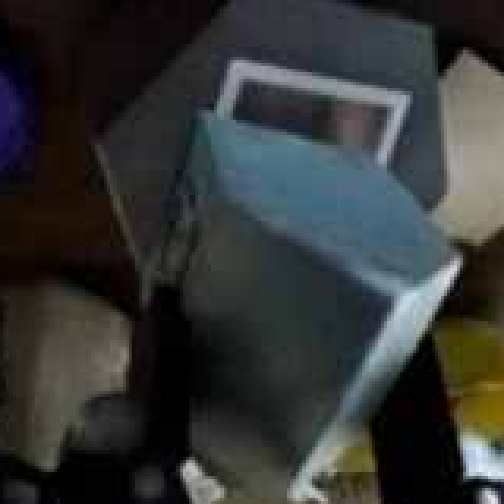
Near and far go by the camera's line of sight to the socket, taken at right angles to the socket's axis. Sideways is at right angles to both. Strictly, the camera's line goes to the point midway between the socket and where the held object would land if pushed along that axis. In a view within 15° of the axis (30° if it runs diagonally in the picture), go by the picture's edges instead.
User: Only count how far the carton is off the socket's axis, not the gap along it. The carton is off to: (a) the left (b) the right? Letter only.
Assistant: a
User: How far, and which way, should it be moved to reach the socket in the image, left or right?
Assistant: 16.1 mm right
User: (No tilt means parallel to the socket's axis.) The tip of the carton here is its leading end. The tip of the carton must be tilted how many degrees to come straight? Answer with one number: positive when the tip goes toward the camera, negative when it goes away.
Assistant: +8°
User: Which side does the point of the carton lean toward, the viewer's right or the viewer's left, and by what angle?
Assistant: The viewer's right, 7°
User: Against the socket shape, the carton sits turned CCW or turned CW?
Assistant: CW
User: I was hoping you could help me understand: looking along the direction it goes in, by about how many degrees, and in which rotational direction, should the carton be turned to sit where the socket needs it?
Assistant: 3° counterclockwise
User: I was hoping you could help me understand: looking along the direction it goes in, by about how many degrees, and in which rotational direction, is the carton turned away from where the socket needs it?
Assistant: 3° clockwise
